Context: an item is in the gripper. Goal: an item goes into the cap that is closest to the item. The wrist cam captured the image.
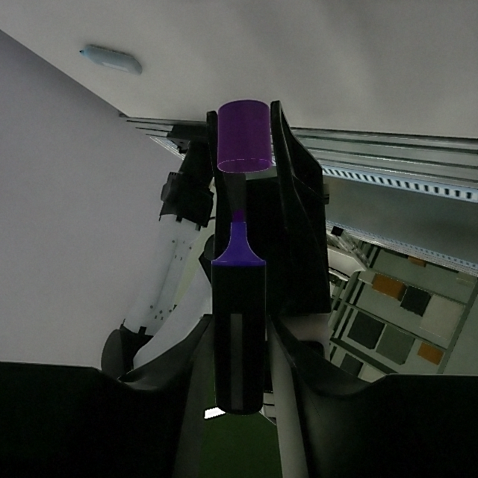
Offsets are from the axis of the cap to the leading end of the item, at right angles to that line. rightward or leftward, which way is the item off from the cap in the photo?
leftward

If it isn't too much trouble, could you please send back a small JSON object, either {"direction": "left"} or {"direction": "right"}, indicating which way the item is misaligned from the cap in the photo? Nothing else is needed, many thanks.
{"direction": "left"}

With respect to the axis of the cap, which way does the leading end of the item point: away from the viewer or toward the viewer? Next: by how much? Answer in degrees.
toward, 10°

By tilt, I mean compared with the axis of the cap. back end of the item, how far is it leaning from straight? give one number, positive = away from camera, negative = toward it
+10°

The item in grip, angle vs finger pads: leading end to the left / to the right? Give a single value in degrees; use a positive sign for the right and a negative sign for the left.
-1

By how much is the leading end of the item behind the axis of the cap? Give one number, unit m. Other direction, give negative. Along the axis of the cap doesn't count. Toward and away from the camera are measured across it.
0.0068

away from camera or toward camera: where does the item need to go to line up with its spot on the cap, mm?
toward camera, 6.8 mm

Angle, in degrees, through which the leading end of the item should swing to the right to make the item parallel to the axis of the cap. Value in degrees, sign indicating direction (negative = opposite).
-1
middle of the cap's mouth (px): (244, 166)
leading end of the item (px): (238, 209)
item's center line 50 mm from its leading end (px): (239, 308)
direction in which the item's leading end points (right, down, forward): [0.00, -1.00, -0.01]

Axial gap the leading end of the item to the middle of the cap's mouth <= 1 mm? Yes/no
no
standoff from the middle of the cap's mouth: 0.0199 m
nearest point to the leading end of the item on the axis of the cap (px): (245, 205)
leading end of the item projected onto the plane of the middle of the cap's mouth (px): (238, 171)
